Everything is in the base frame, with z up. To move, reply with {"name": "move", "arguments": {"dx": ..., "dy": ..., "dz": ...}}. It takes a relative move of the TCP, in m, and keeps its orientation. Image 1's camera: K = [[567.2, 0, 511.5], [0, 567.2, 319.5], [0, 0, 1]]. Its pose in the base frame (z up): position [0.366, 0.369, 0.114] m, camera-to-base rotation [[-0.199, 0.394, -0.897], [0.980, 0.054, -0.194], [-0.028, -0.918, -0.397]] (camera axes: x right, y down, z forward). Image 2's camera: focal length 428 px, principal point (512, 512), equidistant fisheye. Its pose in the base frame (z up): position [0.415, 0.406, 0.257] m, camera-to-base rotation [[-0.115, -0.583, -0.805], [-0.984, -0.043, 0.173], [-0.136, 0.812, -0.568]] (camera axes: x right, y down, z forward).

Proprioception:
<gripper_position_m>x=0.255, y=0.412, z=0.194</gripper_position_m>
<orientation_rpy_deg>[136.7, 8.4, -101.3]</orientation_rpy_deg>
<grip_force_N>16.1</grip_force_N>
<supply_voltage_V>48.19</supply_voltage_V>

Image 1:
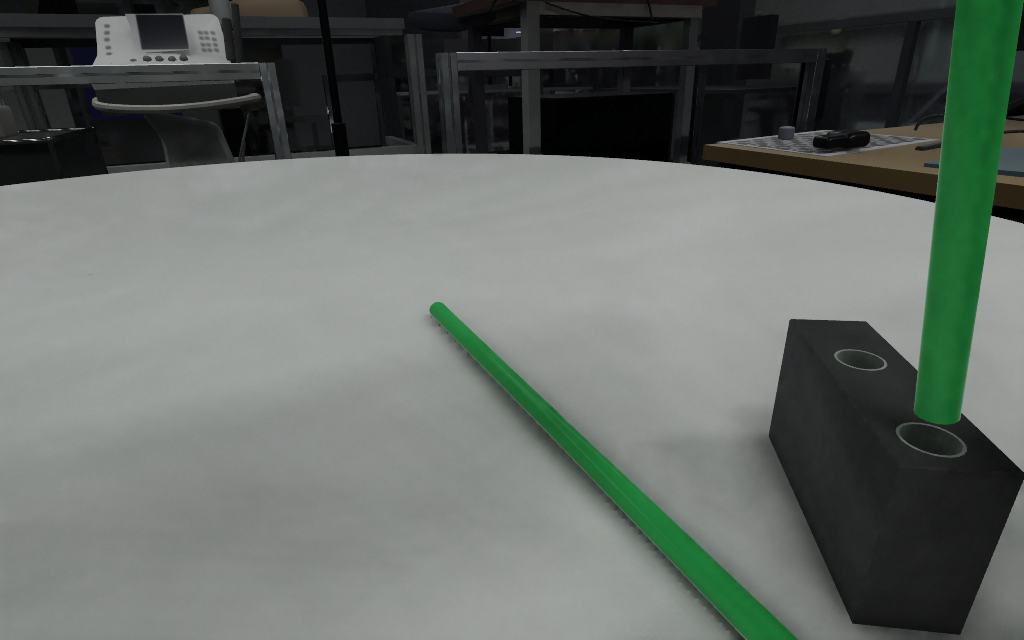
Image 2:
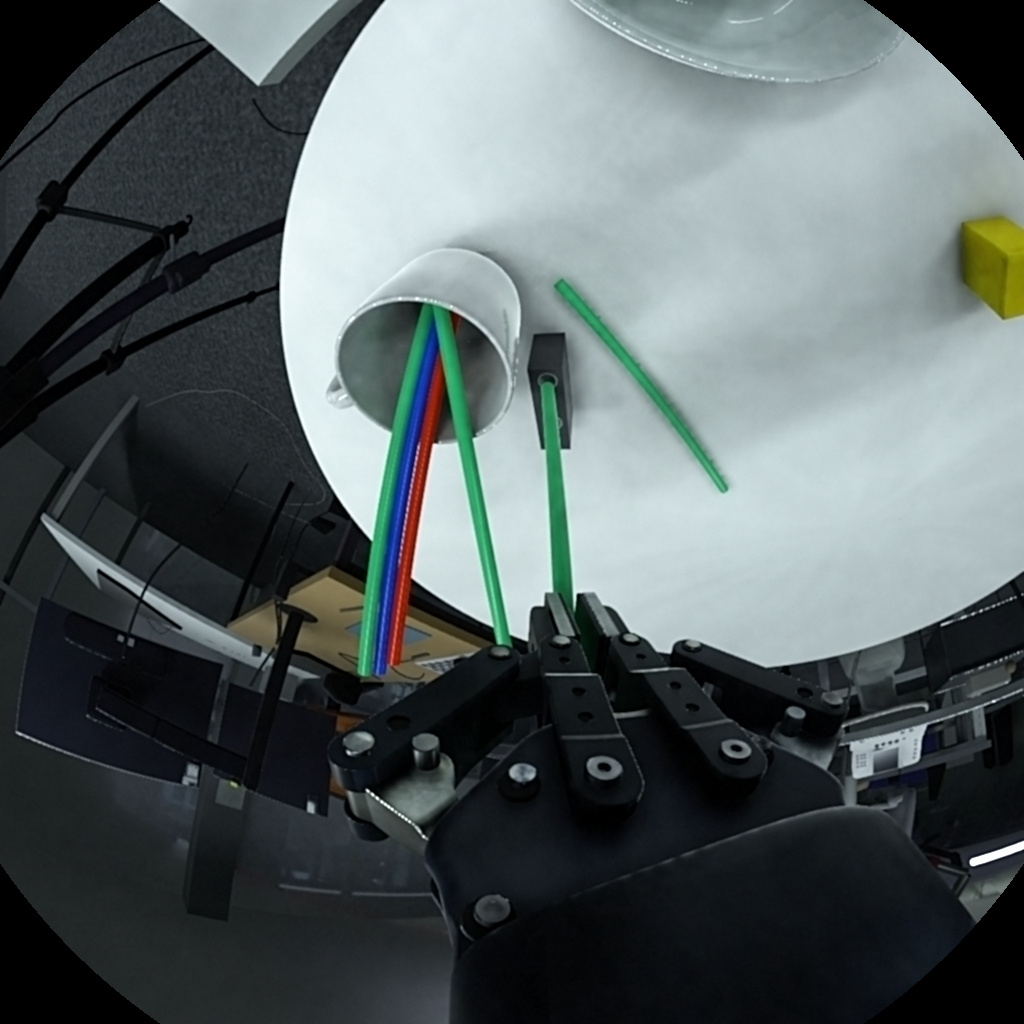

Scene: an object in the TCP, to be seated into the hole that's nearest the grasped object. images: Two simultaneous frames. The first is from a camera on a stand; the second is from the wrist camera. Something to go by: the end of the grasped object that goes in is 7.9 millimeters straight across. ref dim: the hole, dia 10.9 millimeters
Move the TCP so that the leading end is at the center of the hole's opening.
{"name": "move", "arguments": {"dx": 0.000, "dy": 0.000, "dz": -0.006}}
